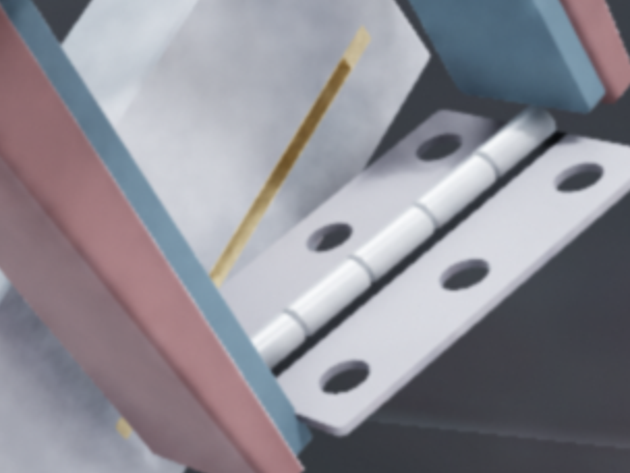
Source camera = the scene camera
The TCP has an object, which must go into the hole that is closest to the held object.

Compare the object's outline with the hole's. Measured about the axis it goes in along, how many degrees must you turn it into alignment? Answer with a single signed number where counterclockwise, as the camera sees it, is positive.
+14 degrees
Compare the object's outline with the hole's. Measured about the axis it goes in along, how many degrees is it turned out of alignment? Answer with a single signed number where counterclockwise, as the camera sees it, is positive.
-14 degrees
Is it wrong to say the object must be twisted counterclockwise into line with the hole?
No
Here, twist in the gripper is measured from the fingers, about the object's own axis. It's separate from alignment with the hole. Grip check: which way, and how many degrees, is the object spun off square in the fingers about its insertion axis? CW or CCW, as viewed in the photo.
CW 9°
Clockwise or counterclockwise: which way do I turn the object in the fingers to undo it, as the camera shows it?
counterclockwise
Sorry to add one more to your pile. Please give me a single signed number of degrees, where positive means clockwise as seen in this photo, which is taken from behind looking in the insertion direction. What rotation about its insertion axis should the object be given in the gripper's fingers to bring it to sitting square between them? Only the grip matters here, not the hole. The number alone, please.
-9
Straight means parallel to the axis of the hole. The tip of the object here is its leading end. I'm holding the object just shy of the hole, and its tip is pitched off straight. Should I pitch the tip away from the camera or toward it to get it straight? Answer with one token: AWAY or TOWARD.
TOWARD
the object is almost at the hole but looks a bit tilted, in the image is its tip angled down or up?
its tip is angled up.
